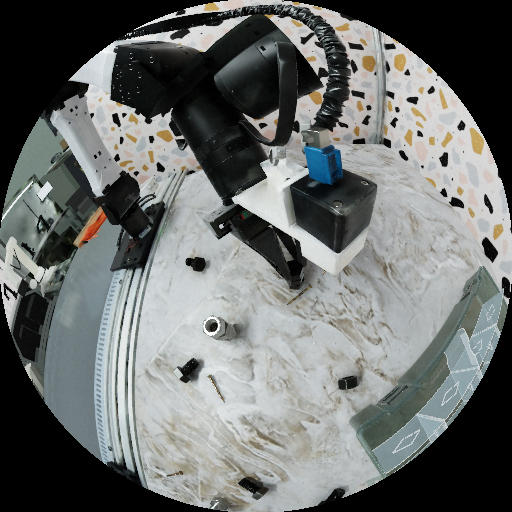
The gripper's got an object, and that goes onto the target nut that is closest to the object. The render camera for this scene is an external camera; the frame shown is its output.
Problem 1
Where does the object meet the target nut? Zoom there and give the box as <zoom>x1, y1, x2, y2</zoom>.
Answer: <zoom>230, 220, 330, 320</zoom>
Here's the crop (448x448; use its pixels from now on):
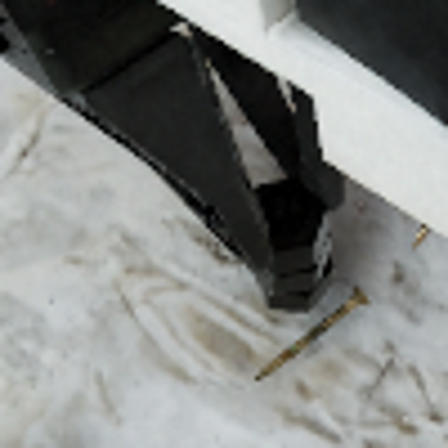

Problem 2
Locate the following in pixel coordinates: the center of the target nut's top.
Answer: x=286, y=240

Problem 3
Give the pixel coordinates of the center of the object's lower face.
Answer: x=285, y=237

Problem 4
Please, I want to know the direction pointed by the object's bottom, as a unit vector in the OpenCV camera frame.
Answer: [0.25, 0.58, 0.78]

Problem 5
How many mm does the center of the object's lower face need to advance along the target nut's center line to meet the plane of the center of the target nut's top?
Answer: 2 mm

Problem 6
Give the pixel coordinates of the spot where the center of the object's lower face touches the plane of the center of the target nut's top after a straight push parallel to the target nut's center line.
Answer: x=285, y=242

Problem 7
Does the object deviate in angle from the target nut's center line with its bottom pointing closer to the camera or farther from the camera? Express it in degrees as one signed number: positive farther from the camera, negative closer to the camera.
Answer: -1

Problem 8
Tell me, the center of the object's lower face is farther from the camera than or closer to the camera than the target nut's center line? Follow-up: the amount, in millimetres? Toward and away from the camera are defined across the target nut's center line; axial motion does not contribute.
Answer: closer, 1 mm
